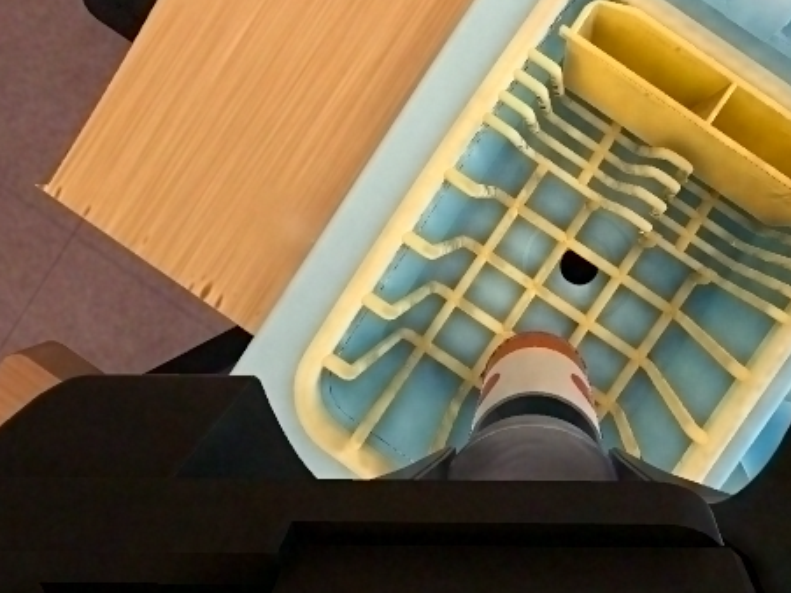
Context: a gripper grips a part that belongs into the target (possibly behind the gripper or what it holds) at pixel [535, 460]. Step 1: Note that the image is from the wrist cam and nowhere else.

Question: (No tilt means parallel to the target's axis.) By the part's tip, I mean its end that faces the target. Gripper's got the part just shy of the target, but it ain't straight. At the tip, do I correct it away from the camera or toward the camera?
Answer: Away
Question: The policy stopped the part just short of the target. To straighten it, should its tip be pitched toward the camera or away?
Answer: Its tip should be pitched away from the camera.
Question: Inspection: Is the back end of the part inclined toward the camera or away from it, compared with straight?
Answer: The back end is inclined 12° away from the camera.
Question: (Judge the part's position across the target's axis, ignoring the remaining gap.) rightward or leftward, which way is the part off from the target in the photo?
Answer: leftward
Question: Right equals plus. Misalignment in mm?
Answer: -0.9 mm
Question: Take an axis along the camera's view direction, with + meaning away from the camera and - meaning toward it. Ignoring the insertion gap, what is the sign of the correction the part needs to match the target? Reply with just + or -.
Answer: +
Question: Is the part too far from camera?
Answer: No
